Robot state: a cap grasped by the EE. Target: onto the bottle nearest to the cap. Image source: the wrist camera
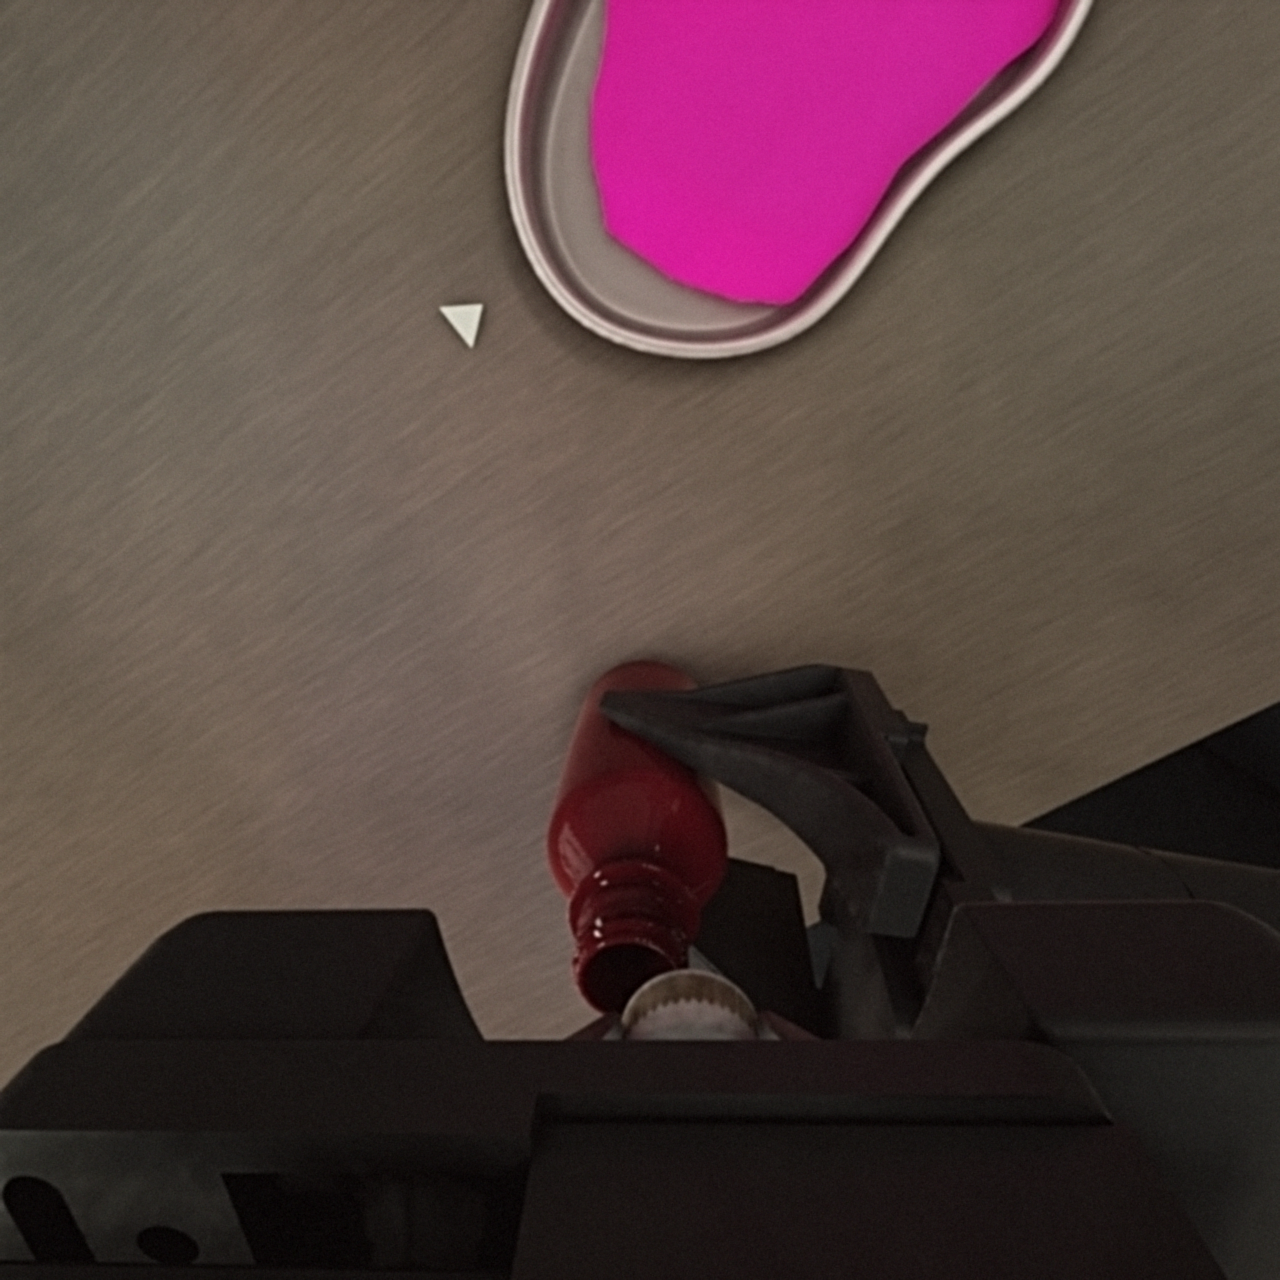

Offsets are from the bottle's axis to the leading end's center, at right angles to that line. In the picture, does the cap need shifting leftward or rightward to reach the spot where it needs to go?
It needs shifting leftward.
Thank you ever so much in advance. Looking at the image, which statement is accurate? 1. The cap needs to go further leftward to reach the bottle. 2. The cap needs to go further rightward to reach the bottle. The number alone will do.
1
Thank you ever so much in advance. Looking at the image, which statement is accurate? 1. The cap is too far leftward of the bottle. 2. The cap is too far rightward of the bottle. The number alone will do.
2
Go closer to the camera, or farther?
Closer.
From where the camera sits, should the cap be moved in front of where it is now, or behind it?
in front
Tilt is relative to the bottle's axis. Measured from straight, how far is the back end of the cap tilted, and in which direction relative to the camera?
12°, toward the camera
